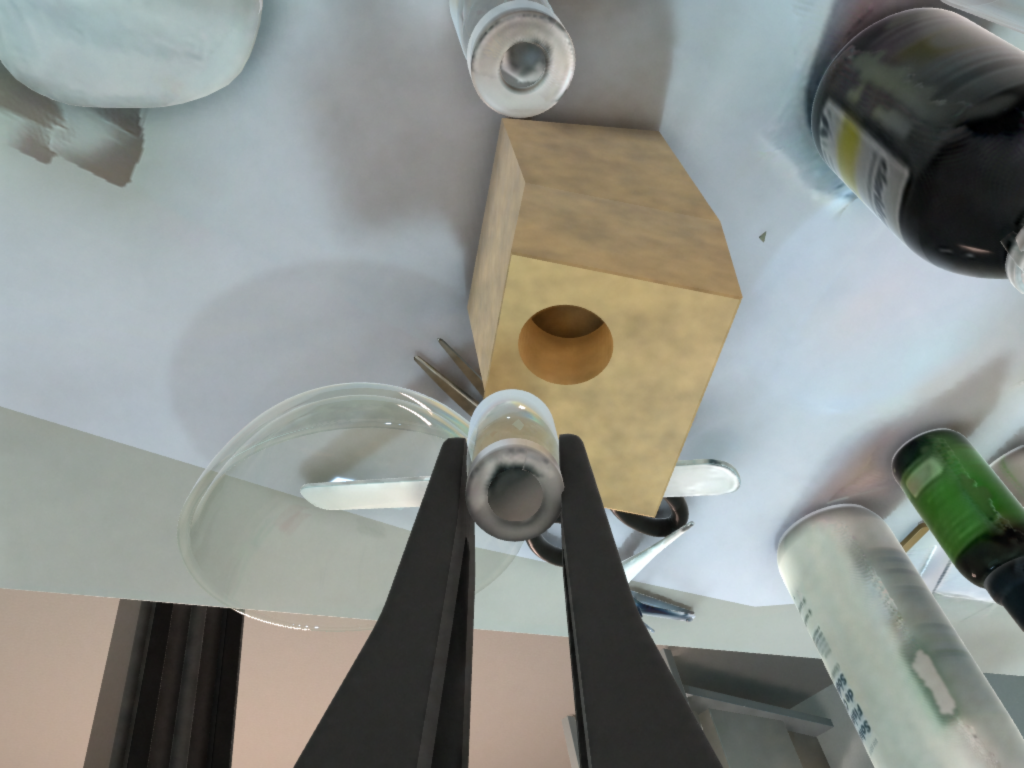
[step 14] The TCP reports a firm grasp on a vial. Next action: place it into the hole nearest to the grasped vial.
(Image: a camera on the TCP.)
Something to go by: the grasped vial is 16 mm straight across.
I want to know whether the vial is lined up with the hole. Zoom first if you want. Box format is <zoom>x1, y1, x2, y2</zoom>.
<zoom>250, 140, 820, 710</zoom>
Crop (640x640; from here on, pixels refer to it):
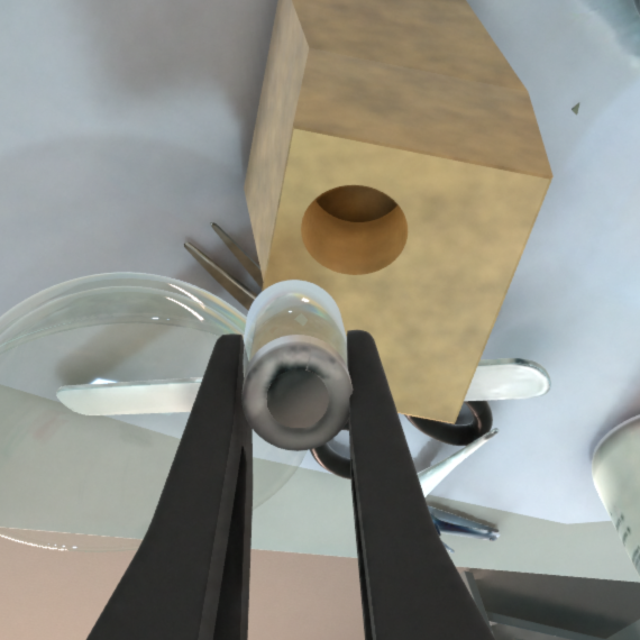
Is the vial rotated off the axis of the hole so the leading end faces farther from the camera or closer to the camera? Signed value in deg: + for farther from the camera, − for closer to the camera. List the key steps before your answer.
If it were straight, the vial would be seen about 39° from end-on
It's seen about 16° from end-on
Its tail end leans 39 - 16 = 23° closer to the camera, so its leading end points farther from the camera
Answer: 23
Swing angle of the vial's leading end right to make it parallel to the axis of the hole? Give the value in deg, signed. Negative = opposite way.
4
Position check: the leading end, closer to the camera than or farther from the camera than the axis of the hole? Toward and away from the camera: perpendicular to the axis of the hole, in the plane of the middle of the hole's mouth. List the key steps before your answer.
Leading end at [294, 326], hole at [354, 231]
Gap along the axis ≈ 36.8 mm
Pushed straight in, it lands at [311, 210]
Its miss has a component of 16.3 px closer to the camera
Scale that way ≈ 4.21 px/mm
Offset = 16.3 / 4.21 = 3.9 mm
Answer: Closer
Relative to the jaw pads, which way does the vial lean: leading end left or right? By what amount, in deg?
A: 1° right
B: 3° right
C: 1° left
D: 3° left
D
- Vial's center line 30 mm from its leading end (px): [296, 388]
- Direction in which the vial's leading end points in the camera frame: [-0.01, -0.22, 0.98]
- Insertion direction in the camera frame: [0.09, -0.58, 0.81]
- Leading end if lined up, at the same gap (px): [345, 350]
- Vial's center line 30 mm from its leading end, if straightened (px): [274, 463]
